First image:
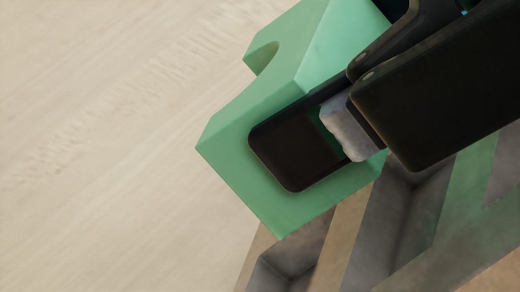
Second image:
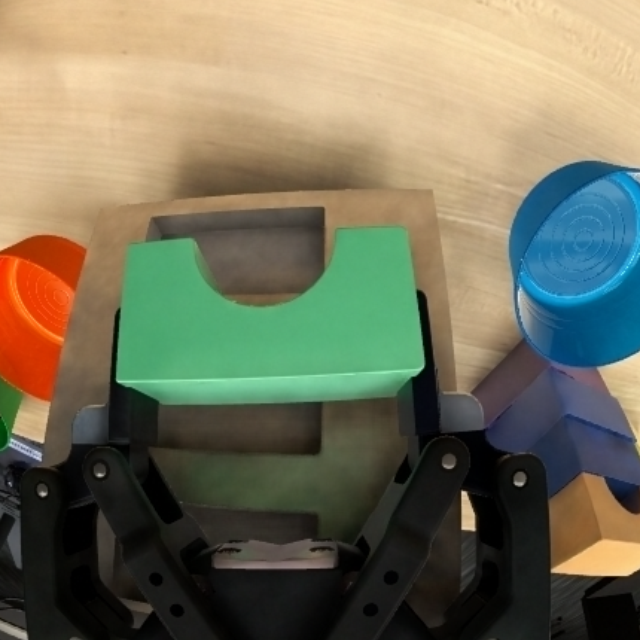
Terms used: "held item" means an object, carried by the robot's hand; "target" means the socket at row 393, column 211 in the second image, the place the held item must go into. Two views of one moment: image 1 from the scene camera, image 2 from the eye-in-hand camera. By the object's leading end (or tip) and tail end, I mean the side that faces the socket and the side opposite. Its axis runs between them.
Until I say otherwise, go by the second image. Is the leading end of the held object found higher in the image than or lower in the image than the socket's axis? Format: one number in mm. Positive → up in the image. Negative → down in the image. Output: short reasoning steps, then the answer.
Leading end at (277, 343), socket at (211, 393)
Gap along the axis ≈ 13.6 mm
Pushed straight in, it lands at (283, 357)
Its miss has a component of 33.8 px up in the image
Scale that way ≈ 2.76 px/mm
Offset = 33.8 / 2.76 = 12.2 mm
Final answer: 12.2
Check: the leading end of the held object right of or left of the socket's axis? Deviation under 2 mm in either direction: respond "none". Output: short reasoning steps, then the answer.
Leading end at (277, 343), socket at (211, 393)
Gap along the axis ≈ 13.6 mm
Pushed straight in, it lands at (283, 357)
Its miss has a component of 70.6 px right
Scale that way ≈ 2.83 px/mm
Offset = 70.6 / 2.83 = 24.9 mm
Final answer: right
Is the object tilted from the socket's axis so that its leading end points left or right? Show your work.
Leading end at (277, 343)
30 mm back along its center line: (265, 311)
If it were straight, that would be at (259, 300)
The difference has a component of 5.8 px right
At about 3.82 px/mm, that's 5.8 / 3.82 = 1.5 mm
Its tail end leans asin(1.5 / 30) = 3° that way, so its leading end points left
Final answer: left
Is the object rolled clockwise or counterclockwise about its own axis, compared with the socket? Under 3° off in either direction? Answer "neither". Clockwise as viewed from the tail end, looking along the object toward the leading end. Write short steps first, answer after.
Across its leading end, its midline runs from (165, 348) to (394, 337)
Matched to the socket, that would run from (165, 341) to (394, 344)
So it's rolled about 4° counterclockwise
Final answer: counterclockwise
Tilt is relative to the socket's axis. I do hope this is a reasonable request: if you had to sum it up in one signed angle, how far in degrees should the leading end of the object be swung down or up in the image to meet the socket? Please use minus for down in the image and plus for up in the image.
-6°
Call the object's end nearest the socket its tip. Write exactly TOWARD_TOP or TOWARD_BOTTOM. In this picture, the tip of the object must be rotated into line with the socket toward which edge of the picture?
TOWARD_BOTTOM
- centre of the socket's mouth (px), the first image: (404, 200)
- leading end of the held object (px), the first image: (355, 146)
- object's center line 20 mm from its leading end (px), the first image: (311, 97)
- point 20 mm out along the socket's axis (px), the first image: (354, 155)
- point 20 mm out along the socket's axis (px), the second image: (193, 376)
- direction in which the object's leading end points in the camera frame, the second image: [0.08, 0.31, 0.95]
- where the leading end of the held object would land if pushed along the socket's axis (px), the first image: (387, 175)
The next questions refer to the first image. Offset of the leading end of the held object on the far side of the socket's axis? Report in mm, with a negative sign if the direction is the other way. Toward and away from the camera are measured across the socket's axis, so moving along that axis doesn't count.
27.7
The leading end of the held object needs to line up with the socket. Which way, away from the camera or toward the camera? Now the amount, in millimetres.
27.7 mm toward
